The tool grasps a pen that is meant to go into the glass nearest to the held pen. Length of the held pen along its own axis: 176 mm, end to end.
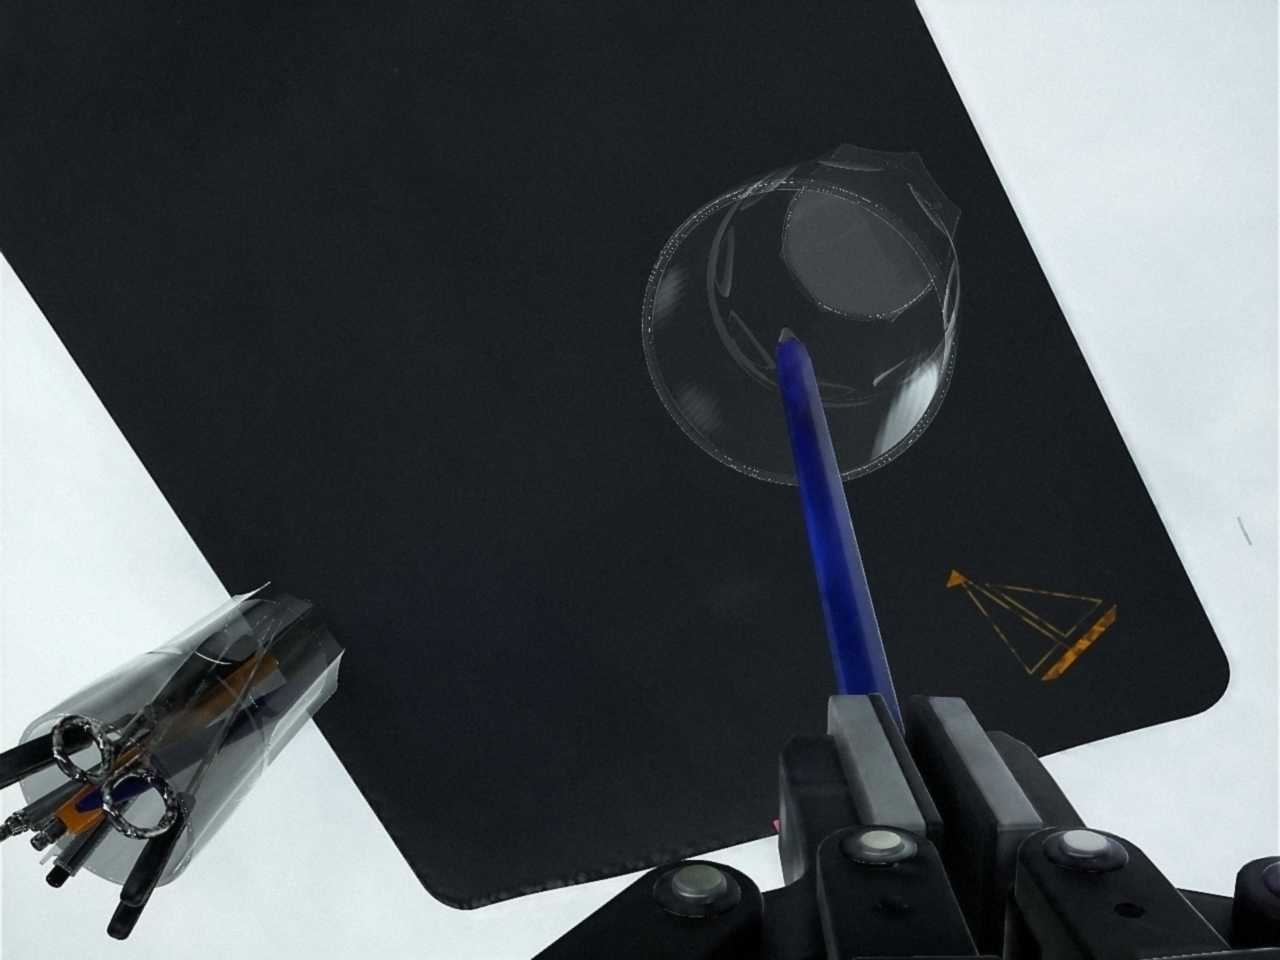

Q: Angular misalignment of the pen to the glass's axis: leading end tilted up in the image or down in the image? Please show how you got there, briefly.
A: Leading end at (784, 325)
50 mm back along its center line: (805, 419)
If it were straight, that would be at (733, 393)
The difference has a component of 22.7 px down in the image
At about 4.55 px/mm, that's 22.7 / 4.55 = 5.0 mm
Its tail end leans asin(5.0 / 50) = 6° that way, so its leading end points up in the image
Final answer: Up

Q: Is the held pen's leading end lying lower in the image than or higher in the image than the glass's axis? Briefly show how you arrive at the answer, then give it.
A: Leading end at (784, 325), glass at (792, 340)
Gap along the axis ≈ 4.2 mm
Pushed straight in, it lands at (788, 320)
Its miss has a component of 19.3 px up in the image
Scale that way ≈ 3.95 px/mm
Offset = 19.3 / 3.95 = 4.9 mm
Final answer: Higher

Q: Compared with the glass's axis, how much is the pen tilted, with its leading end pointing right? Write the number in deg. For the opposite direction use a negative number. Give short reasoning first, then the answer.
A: Leading end at (784, 325)
50 mm back along its center line: (805, 419)
If it were straight, that would be at (733, 393)
The difference has a component of 71.3 px right
At about 4.78 px/mm, that's 71.3 / 4.78 = 14.9 mm
Its tail end leans asin(14.9 / 50) = 17° that way, so its leading end points left
Final answer: -17

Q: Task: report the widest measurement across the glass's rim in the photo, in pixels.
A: 299

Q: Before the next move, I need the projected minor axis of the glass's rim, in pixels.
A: 282

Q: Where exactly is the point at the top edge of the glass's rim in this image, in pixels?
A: (800, 189)

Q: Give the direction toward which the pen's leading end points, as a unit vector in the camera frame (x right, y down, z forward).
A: [0.01, -0.50, 0.87]

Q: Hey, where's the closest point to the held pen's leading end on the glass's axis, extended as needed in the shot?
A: (788, 345)
